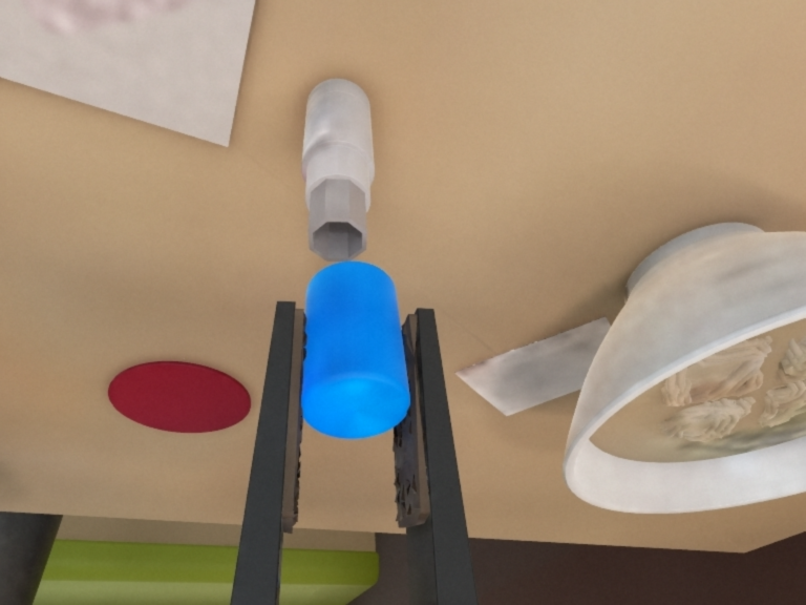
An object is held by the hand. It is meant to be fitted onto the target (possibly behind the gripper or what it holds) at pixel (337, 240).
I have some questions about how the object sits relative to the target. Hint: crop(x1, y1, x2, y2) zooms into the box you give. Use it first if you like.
crop(210, 150, 540, 480)
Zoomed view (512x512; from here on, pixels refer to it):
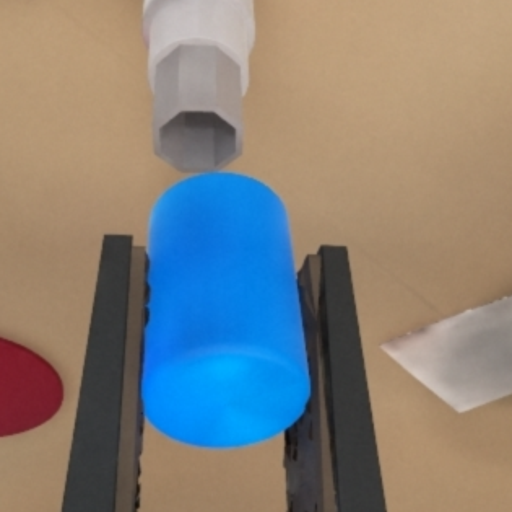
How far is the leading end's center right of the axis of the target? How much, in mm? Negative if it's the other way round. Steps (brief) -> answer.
Leading end at [219, 225], target at [198, 140]
Gap along the axis ≈ 25.6 mm
Pushed straight on, it lands at [217, 127]
Its miss has a component of 19.6 px right
Scale that way ≈ 5.13 px/mm
Offset = 19.6 / 5.13 = 3.8 mm
Answer: +3.8
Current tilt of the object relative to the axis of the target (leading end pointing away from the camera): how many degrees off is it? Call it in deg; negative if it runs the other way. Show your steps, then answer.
If it were straight, the object would be seen about 48° from end-on
It's seen about 42° from end-on
Its rear end leans 48 - 42 = 6° toward the camera, so its leading end points away from the camera
Answer: +6
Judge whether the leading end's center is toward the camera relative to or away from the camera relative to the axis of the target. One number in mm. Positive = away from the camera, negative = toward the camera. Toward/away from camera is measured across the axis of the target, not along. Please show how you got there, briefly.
Leading end at [219, 225], target at [198, 140]
Gap along the axis ≈ 25.6 mm
Pushed straight on, it lands at [217, 127]
Its miss has a component of 13.6 px toward the camera
Scale that way ≈ 3.86 px/mm
Offset = 13.6 / 3.86 = 3.5 mm
Answer: -3.5
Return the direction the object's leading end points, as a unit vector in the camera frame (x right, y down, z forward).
[-0.10, -0.68, 0.72]
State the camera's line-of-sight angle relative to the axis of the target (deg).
42°
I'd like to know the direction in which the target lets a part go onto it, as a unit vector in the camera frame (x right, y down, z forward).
[-0.08, -0.75, 0.65]
